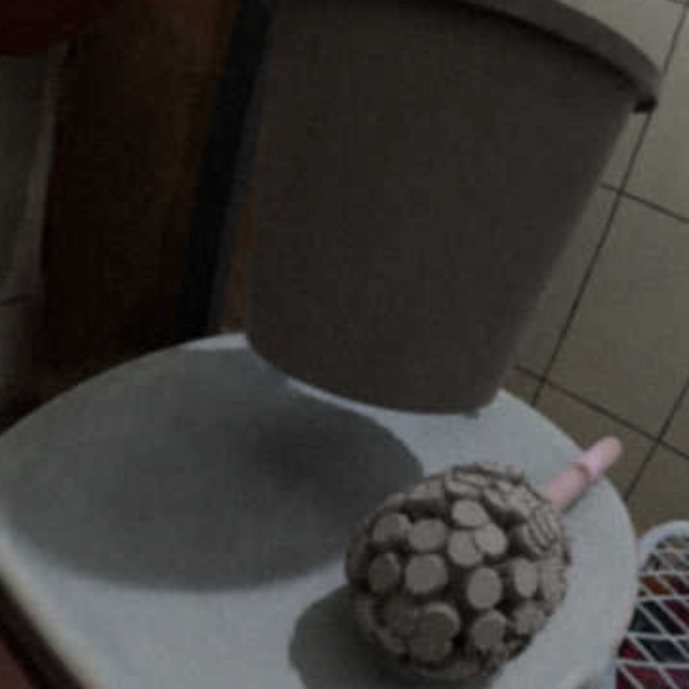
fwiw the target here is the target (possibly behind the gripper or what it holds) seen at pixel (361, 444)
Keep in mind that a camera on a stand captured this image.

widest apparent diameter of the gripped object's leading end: 262 px
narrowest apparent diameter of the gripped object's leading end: 94 px
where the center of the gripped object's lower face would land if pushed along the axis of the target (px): [342, 455]
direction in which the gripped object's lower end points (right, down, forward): [-0.24, 0.81, 0.53]

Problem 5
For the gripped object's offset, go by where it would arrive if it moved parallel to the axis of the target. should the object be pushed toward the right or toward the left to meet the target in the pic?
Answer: toward the right
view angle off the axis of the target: 61 degrees
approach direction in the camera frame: [-0.26, 0.81, 0.53]
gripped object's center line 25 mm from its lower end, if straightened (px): [386, 305]

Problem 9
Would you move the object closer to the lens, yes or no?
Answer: No

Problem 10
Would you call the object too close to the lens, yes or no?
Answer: Yes
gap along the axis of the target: 66.6 mm
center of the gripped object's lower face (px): [373, 349]
